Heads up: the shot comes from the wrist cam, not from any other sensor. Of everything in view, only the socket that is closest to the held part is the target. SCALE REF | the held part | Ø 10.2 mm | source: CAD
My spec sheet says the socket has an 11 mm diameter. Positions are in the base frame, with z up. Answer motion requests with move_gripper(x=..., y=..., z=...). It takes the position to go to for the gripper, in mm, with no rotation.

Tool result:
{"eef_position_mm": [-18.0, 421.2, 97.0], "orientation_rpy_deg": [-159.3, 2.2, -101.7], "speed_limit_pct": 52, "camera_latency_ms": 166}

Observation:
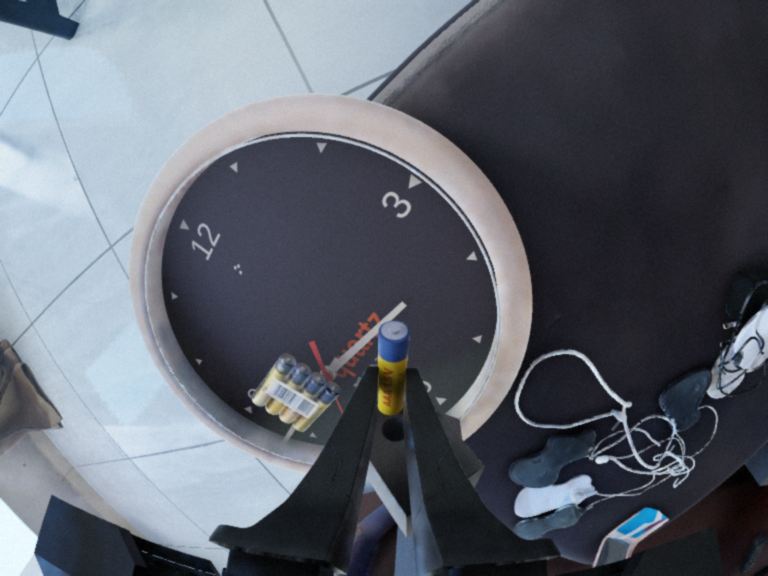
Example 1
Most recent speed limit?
52%

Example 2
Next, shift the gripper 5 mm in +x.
move_gripper(x=-13.0, y=421.2, z=97.0)
